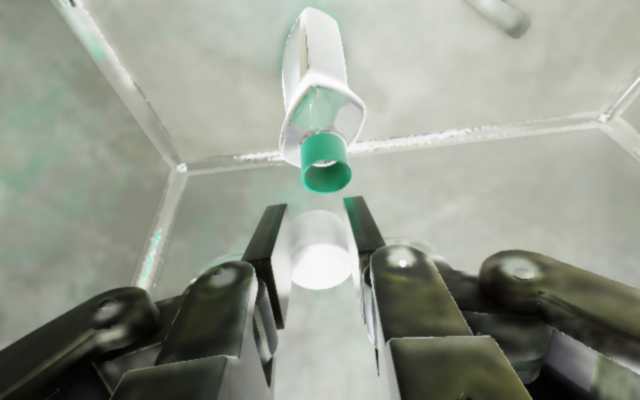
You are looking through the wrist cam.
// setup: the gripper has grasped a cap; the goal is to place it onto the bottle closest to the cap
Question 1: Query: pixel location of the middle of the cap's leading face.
(316, 233)

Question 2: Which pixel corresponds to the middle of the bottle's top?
(326, 177)

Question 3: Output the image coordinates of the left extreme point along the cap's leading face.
(287, 237)

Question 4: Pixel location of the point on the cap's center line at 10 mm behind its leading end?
(319, 251)

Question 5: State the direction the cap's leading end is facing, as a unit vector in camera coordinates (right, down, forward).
[-0.09, -0.56, 0.82]

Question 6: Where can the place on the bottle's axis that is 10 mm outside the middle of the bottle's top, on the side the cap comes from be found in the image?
(329, 196)

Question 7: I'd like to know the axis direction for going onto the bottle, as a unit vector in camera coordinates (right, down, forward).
[-0.09, -0.78, 0.62]

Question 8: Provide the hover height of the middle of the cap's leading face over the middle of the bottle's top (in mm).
17.7

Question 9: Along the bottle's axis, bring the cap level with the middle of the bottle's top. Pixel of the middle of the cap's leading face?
(313, 199)

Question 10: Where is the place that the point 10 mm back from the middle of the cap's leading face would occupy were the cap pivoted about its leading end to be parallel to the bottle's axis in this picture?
(319, 256)

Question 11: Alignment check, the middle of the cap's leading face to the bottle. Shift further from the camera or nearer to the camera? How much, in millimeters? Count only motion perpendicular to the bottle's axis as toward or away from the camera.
12.7 mm nearer

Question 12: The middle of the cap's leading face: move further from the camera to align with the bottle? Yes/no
no

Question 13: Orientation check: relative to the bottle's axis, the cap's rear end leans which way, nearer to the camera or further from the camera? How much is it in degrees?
17 degrees nearer

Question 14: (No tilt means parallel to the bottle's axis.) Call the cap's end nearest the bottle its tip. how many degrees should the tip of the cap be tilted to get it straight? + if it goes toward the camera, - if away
+17°

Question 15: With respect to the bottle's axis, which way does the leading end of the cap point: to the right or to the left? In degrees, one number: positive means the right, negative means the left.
-2
